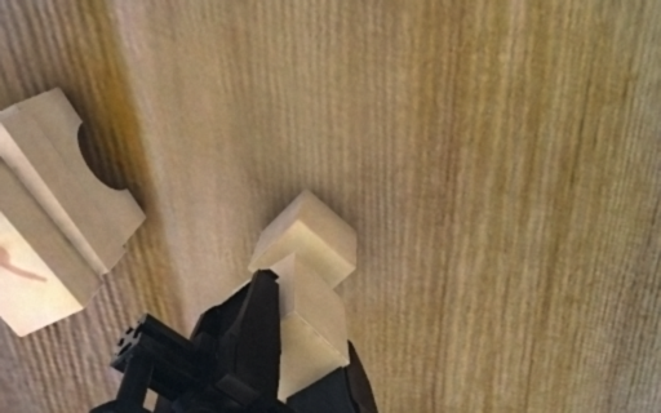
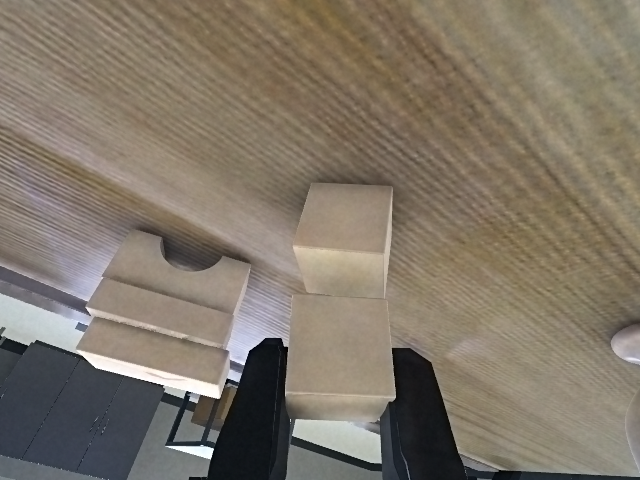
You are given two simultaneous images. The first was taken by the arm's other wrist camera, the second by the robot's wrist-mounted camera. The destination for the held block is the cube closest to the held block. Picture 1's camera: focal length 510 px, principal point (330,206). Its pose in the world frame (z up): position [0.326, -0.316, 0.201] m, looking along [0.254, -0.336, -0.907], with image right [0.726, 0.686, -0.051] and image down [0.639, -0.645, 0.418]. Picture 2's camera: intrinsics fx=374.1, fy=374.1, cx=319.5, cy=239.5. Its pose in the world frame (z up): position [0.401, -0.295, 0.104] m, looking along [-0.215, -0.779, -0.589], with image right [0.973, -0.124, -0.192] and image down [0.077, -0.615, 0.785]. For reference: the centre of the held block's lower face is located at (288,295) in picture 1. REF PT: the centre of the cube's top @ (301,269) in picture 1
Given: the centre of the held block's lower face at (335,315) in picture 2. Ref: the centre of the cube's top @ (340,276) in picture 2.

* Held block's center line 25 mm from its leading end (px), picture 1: (287,348)
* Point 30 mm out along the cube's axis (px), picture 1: (291,318)
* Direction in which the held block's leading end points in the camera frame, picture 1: [-0.06, -0.53, 0.85]
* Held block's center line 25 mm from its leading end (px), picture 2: (335,393)
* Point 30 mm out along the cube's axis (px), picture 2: (324,361)
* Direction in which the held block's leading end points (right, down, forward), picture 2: [0.03, -0.80, 0.60]
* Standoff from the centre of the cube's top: 12.3 mm
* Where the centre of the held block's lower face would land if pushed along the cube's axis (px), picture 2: (341,283)
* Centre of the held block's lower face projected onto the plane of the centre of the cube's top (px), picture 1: (292,276)
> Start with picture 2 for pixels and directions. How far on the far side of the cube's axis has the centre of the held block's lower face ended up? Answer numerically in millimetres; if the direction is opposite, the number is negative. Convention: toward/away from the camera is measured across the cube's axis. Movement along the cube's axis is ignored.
4.9
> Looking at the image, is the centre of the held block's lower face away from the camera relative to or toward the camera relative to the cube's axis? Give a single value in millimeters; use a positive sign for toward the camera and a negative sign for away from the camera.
-4.9
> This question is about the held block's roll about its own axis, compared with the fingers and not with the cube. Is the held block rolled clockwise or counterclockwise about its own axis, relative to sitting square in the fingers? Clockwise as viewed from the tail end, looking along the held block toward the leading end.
Clockwise
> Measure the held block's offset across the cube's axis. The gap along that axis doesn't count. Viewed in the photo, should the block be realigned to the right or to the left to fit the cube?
Left
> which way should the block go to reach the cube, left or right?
left
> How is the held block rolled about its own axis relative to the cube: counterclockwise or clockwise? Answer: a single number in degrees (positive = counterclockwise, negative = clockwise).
-11
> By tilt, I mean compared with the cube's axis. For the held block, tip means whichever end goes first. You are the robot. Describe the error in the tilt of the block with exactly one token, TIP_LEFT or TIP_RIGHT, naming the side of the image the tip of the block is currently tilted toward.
TIP_LEFT
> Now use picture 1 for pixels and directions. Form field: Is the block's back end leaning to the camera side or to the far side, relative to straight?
The back end leans 6° to the far side.
